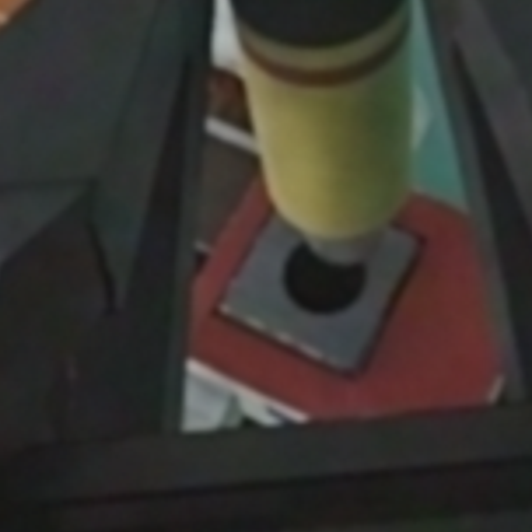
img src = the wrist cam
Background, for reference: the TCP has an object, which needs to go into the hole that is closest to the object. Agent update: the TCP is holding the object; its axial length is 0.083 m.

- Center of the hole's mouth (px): [324, 274]
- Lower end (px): [347, 231]
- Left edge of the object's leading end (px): [309, 236]
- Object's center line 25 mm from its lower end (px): [339, 158]
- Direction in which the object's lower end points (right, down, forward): [0.01, 0.59, 0.81]
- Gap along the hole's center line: 12 mm
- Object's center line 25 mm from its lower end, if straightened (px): [341, 162]
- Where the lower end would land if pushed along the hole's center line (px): [350, 258]
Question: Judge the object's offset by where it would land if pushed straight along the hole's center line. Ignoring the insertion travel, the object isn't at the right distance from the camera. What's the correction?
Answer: Bring it closer to the camera.
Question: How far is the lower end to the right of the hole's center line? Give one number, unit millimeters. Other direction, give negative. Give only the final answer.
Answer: 5
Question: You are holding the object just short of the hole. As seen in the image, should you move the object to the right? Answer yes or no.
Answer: No
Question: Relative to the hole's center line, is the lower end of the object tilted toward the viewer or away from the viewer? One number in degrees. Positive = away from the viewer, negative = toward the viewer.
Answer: -2
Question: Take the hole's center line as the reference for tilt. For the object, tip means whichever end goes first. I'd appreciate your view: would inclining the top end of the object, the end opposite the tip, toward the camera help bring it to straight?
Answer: Yes
